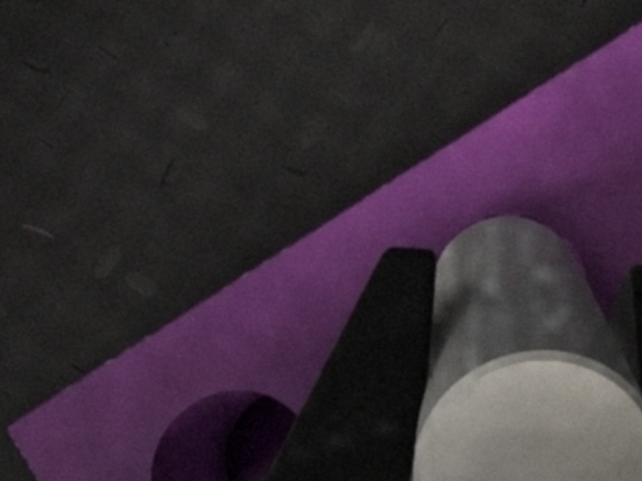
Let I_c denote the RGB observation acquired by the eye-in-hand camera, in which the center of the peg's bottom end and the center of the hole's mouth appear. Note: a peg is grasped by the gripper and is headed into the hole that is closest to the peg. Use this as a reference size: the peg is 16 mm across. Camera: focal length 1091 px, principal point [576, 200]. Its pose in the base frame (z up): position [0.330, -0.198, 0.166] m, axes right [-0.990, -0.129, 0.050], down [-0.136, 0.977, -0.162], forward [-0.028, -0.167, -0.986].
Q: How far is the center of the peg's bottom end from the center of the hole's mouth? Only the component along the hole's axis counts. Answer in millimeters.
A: Can't tell exactly when looking along the axis: roughly 1 to 14 mm. A look from the side would settle it.
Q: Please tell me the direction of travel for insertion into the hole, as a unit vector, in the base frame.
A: [0.00, 0.00, -1.00]
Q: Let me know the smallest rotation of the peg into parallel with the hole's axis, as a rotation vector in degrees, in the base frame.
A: [18, 6, 0]
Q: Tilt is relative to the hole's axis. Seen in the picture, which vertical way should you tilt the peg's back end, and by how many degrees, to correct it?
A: Up, 18°
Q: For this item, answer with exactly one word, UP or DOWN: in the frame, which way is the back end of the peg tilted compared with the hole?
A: DOWN
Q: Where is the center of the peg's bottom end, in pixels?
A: [507, 289]
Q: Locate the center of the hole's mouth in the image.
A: [508, 291]
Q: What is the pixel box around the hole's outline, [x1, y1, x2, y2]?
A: [429, 213, 587, 370]
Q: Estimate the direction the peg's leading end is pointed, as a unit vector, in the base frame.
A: [0.10, -0.31, -0.95]
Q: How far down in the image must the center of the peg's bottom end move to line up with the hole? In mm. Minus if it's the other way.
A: 0
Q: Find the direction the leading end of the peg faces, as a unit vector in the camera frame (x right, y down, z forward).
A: [-0.11, -0.16, 0.98]
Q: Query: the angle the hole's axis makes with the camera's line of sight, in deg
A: 5 degrees
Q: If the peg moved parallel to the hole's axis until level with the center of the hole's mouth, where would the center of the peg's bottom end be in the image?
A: [507, 292]
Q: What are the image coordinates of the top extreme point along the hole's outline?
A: [509, 213]
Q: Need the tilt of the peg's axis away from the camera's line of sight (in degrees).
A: 14 degrees
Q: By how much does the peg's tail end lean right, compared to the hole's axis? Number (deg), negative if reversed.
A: +3
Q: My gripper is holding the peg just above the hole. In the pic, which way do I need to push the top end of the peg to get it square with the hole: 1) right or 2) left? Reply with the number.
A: 2
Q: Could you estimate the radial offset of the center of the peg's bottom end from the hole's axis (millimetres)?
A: 0 mm
